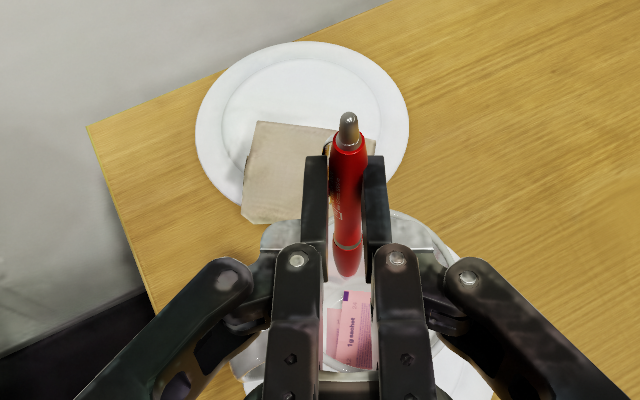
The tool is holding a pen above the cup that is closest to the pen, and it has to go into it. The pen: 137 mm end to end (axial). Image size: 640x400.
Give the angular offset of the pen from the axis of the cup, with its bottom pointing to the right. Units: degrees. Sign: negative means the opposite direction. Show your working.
Bottom at (347, 276)
50 mm back along its center line: (347, 238)
If it were straight, that would be at (348, 239)
The difference has a component of 1.1 px to the left
At about 2.36 px/mm, that's 1.1 / 2.36 = 0.5 mm
Its top leans asin(0.5 / 50) = 1° that way, so its bottom points to the right
Answer: 1

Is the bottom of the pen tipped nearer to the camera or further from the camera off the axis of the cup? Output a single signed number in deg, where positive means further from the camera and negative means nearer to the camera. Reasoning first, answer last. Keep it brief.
If it were straight, the pen would be seen about 18° from end-on
It's seen about 19° from end-on
Its top leans 19 - 18 = 1° further from the camera, so its bottom points nearer to the camera
Answer: -1

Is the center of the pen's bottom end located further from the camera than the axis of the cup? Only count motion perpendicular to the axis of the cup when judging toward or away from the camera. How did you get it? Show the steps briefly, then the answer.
Bottom at (347, 276), cup at (372, 285)
Gap along the axis ≈ 1.6 mm
Pushed straight in, it lands at (347, 277)
Its miss has a component of 4.6 px further from the camera
Scale that way ≈ 1.89 px/mm
Offset = 4.6 / 1.89 = 2.4 mm
Answer: yes

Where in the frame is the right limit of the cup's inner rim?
(455, 295)

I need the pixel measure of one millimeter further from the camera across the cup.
1.9
